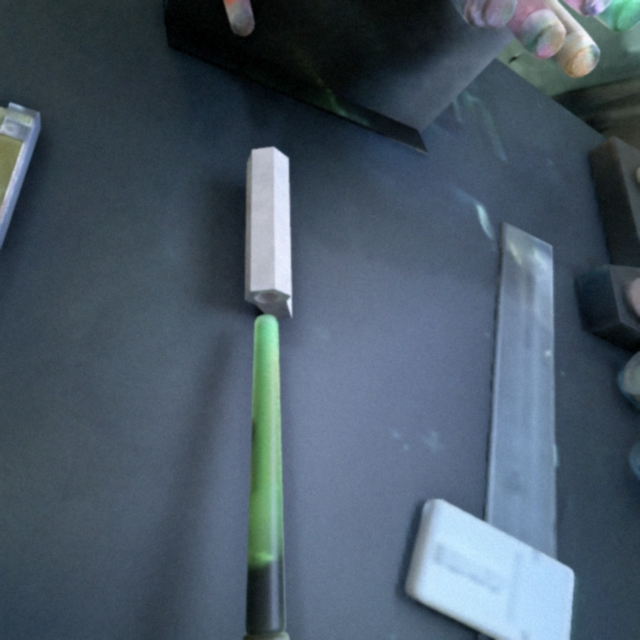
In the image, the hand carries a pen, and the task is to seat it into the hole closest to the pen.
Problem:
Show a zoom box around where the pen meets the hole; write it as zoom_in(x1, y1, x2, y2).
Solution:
zoom_in(210, 270, 370, 430)
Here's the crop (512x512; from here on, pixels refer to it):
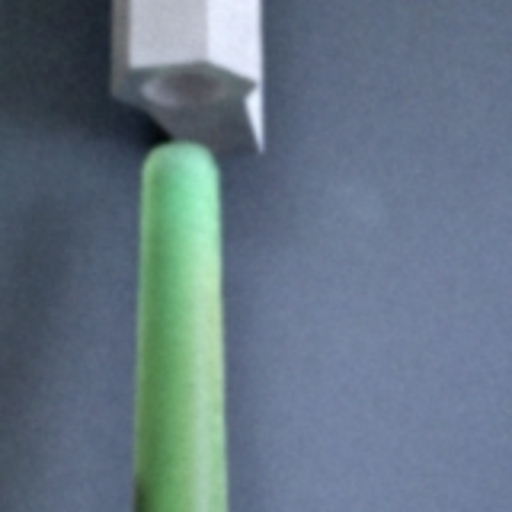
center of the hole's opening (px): (185, 90)
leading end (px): (180, 153)
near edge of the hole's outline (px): (185, 73)
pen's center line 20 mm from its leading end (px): (180, 322)
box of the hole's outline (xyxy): [142, 73, 229, 107]
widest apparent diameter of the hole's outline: 87 px
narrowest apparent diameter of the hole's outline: 34 px
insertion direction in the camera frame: [-0.04, -0.94, 0.35]
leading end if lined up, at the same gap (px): (186, 143)
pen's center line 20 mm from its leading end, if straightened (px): (181, 333)
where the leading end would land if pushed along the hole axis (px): (180, 102)

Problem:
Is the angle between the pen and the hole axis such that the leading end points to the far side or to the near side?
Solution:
far side

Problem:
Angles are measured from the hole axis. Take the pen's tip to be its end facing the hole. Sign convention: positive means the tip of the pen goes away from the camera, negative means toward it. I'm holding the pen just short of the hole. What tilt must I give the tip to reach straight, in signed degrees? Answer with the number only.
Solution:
-10

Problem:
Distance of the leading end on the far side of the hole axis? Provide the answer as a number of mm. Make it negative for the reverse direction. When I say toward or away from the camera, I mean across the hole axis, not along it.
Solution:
3

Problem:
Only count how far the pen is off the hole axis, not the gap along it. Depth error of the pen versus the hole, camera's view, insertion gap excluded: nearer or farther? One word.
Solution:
farther
